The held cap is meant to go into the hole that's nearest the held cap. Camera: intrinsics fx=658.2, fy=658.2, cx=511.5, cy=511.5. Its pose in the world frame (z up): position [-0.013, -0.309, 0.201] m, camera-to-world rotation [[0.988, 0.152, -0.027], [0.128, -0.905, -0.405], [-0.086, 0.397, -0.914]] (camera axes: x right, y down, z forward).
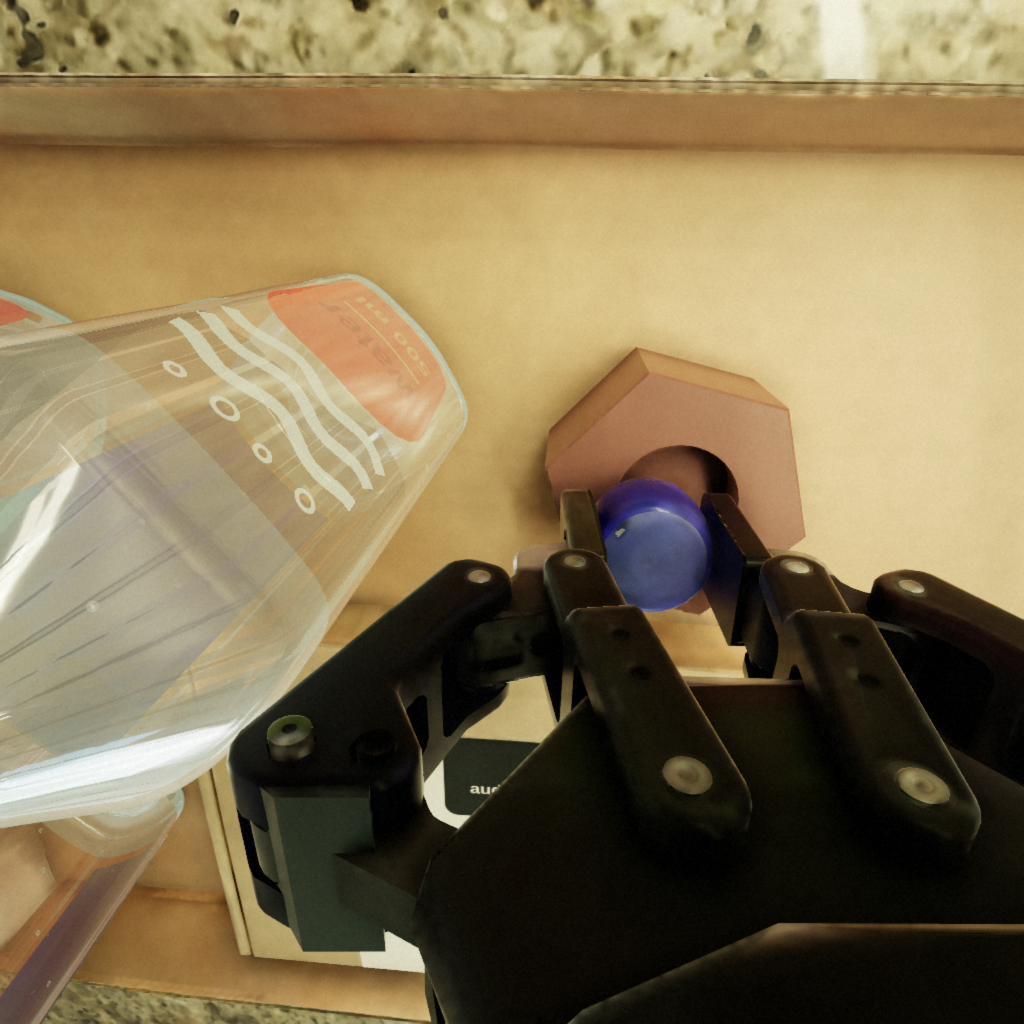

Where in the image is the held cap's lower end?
(643, 529)
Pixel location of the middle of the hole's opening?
(676, 503)
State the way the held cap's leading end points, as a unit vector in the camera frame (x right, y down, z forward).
[0.08, -0.31, 0.95]
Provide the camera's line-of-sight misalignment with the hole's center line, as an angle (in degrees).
24°
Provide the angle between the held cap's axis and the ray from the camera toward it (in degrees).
21°
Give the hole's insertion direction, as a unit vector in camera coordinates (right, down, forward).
[0.09, -0.40, 0.91]
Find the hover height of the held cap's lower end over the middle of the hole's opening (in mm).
2 mm
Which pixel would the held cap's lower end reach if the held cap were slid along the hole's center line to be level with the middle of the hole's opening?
(642, 527)
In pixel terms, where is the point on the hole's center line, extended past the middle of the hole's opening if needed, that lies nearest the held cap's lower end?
(676, 505)
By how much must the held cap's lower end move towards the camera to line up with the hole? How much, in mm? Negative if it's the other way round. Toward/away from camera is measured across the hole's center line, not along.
4
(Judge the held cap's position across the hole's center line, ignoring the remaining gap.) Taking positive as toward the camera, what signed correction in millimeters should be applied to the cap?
+4 mm
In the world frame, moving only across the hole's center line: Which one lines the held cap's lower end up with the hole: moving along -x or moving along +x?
+x
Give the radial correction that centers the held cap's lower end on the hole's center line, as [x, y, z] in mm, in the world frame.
[7.1, 8.1, 0.0]
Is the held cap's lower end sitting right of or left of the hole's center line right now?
left
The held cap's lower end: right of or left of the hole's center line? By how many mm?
left, 10 mm
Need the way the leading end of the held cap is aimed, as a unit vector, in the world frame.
[0.00, -0.09, -1.00]
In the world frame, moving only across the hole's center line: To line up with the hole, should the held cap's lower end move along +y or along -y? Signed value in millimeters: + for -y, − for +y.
-8
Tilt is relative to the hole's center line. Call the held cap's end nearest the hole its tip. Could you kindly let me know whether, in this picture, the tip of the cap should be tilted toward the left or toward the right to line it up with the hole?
The tip should be tilted toward the right.
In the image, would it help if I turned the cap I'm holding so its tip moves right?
Yes
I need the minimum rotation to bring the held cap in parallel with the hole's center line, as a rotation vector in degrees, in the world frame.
[5, 0, 0]
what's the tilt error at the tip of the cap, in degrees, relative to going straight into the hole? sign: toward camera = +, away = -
-5°
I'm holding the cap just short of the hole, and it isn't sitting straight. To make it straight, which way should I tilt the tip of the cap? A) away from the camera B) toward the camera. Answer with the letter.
B
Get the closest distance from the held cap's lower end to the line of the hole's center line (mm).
11 mm
